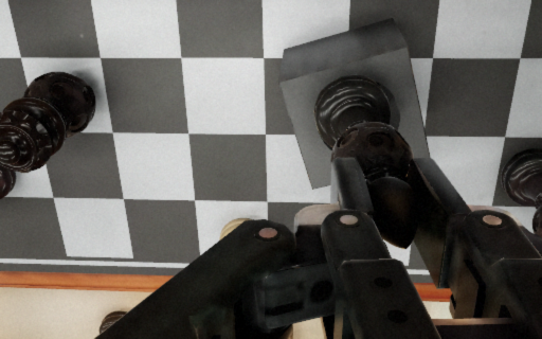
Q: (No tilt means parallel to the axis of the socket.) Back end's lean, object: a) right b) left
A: a

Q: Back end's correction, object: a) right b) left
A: b

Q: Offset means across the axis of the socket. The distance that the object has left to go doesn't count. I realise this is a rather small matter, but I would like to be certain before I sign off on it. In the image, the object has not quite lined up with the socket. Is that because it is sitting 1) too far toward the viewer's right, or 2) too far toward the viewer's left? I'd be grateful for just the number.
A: 2

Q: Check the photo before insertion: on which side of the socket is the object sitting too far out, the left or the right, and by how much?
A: The left, 3 mm

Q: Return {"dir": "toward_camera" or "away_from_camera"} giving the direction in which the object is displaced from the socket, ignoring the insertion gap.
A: {"dir": "toward_camera"}

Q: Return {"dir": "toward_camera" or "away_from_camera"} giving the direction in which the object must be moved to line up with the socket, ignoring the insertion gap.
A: {"dir": "away_from_camera"}

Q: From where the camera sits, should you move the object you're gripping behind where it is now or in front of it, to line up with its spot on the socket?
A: Behind

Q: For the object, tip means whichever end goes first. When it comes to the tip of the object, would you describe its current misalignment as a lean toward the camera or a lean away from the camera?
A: Toward
